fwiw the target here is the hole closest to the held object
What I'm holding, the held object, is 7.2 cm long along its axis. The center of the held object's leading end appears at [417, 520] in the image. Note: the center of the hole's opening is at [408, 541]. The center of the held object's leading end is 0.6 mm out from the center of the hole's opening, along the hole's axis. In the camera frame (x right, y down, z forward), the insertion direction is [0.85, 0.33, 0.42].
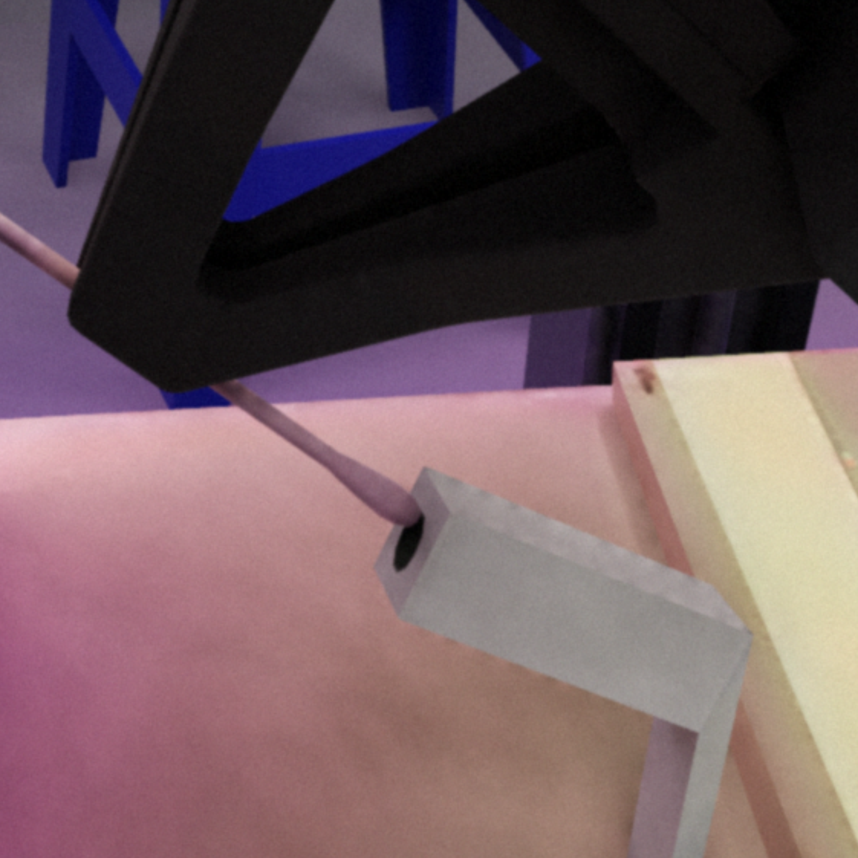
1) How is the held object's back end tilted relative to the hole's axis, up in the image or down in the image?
Up

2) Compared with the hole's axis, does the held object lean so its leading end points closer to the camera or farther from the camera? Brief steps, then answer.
If it were straight, the held object would be seen about 71° from end-on
It's seen about 62° from end-on
Its back end leans 71 - 62 = 9° closer to the camera, so its leading end points farther from the camera
Answer: Farther

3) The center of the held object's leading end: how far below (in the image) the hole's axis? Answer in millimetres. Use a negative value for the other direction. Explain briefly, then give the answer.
Leading end at [417, 520], hole at [408, 541]
Gap along the axis ≈ 0.6 mm
Pushed straight in, it lands at [421, 521]
Its miss has a component of 22.9 px up in the image
Scale that way ≈ 8.72 px/mm
Offset = 22.9 / 8.72 = 2.6 mm
Answer: -2.6

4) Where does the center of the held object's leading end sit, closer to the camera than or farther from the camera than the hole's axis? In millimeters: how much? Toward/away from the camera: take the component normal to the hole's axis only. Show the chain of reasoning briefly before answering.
Leading end at [417, 520], hole at [408, 541]
Gap along the axis ≈ 0.6 mm
Pushed straight in, it lands at [421, 521]
Its miss has a component of 5.0 px closer to the camera
Scale that way ≈ 2.86 px/mm
Offset = 5.0 / 2.86 = 1.7 mm
Answer: Closer, 1.7 mm

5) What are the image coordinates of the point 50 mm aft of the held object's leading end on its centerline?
[60, 266]

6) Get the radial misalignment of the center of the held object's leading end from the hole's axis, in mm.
3.1 mm
